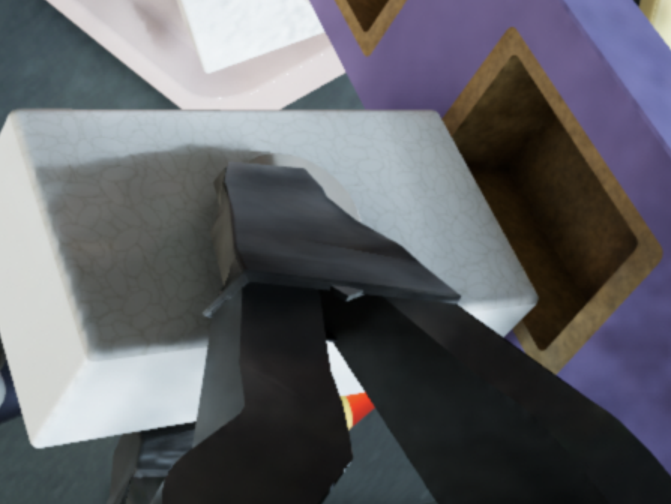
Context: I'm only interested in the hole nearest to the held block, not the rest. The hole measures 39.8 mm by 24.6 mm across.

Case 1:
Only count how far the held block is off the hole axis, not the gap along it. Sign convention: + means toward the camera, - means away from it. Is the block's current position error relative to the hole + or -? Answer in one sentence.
The error is -.
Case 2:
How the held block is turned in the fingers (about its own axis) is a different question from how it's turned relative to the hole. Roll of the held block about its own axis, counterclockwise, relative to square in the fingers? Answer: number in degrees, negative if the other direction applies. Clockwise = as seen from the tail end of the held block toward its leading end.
-7
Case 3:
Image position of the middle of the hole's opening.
(527, 197)
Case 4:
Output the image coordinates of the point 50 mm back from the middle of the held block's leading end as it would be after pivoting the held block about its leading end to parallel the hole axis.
(170, 217)
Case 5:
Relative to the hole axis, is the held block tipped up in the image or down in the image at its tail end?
Down
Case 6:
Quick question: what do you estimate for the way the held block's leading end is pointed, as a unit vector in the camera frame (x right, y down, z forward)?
[0.78, 0.01, 0.62]
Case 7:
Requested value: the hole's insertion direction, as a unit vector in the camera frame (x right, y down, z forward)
[0.78, 0.13, 0.61]
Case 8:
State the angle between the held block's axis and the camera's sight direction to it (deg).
49 deg
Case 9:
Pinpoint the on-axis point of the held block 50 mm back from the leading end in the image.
(170, 263)
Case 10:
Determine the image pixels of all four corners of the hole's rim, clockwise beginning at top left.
(514, 51), (640, 243), (541, 354), (434, 159)
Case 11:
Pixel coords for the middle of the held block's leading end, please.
(453, 239)
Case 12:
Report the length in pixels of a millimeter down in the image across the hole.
6.6
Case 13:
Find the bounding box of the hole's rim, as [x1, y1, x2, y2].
[434, 51, 640, 354]
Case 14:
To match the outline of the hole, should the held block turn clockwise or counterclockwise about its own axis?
Counterclockwise
